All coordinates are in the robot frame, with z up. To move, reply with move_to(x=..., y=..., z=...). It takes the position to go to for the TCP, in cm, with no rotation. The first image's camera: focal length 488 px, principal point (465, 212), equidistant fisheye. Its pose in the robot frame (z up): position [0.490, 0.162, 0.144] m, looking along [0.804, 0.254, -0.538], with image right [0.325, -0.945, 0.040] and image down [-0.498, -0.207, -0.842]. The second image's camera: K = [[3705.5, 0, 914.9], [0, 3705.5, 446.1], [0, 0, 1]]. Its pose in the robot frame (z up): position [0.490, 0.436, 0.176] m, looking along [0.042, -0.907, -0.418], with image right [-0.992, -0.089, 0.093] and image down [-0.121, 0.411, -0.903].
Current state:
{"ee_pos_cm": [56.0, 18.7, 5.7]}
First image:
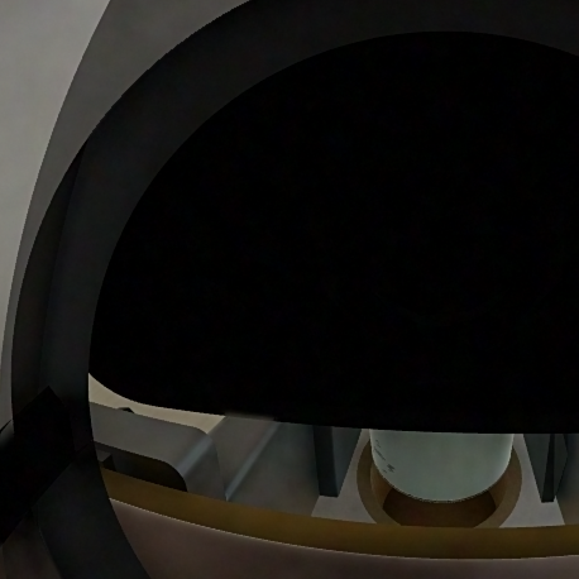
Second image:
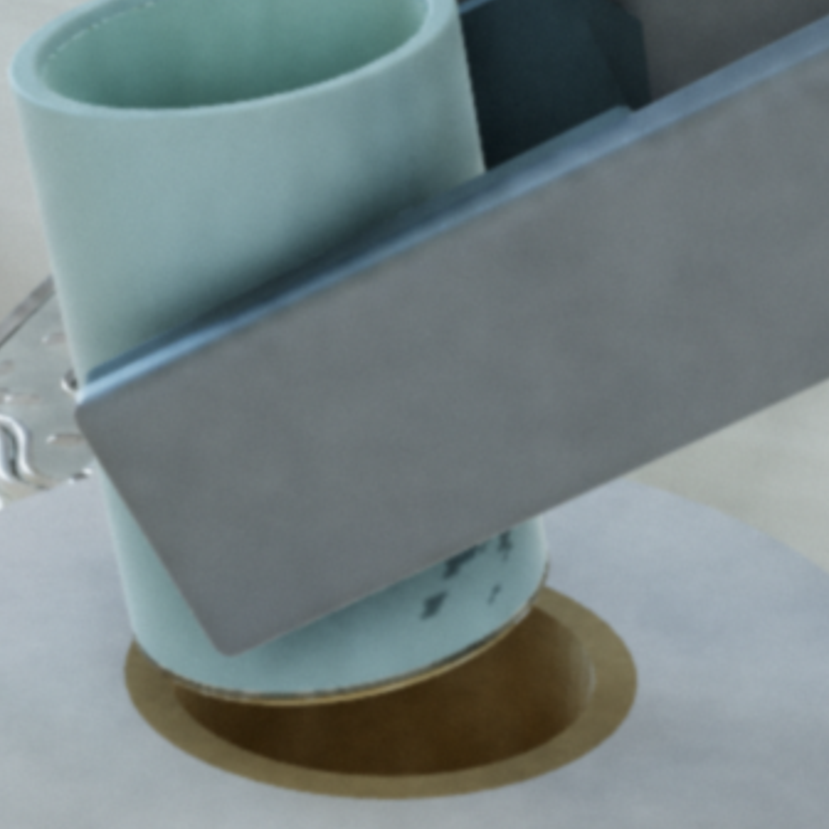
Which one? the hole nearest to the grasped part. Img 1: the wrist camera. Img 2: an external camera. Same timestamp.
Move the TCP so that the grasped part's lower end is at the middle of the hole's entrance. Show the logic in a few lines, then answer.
Now at [56.0, 18.7, 5.7]
Move by [-0.3, -0.1, -0.6]
x: 56.0 - 0.3 = 55.7
y: 18.7 - 0.1 = 18.6
z: 5.7 - 0.6 = 5.1
Answer: move_to(x=55.7, y=18.6, z=5.1)
